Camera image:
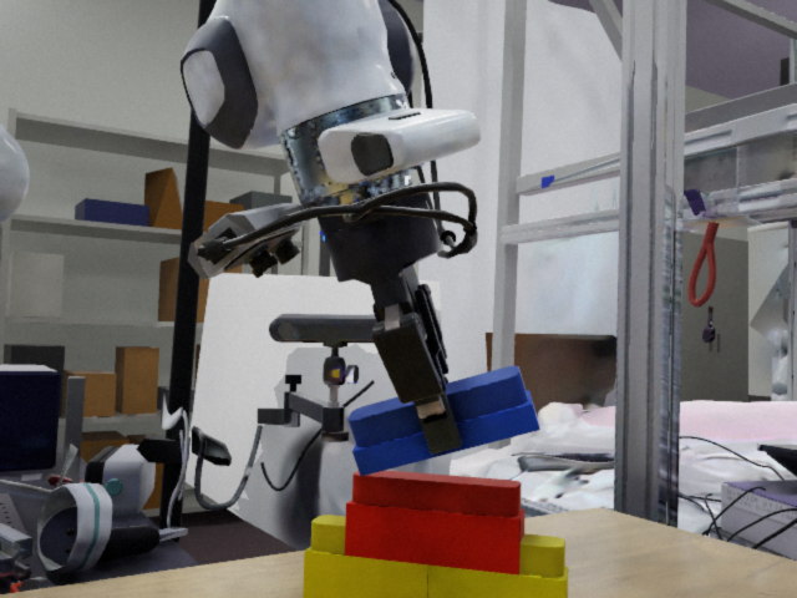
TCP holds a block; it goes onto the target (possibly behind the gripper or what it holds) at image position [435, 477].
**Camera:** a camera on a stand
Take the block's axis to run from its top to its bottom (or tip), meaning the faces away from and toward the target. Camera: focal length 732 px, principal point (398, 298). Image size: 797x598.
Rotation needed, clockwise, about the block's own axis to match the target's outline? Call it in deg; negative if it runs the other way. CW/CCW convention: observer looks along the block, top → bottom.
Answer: 7.8
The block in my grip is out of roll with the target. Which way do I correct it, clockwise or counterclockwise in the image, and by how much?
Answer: Clockwise, by 7.8°.
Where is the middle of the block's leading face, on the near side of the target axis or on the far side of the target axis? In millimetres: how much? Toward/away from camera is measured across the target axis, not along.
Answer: Unclear from this view: somewhere between 28 mm to the near side and 8 mm to the near side. A closer look or another angle would help.
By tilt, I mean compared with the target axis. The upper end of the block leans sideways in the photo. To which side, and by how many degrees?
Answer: Left, 18.2°
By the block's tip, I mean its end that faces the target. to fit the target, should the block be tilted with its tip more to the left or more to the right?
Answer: left
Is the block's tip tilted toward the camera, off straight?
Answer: No.
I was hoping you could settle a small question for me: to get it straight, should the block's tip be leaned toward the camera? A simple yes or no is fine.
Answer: Yes
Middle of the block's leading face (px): (449, 445)
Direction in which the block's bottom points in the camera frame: [0.30, 0.94, 0.14]
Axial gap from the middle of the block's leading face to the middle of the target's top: 28 mm
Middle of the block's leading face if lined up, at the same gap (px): (436, 439)
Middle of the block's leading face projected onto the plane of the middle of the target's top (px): (448, 485)
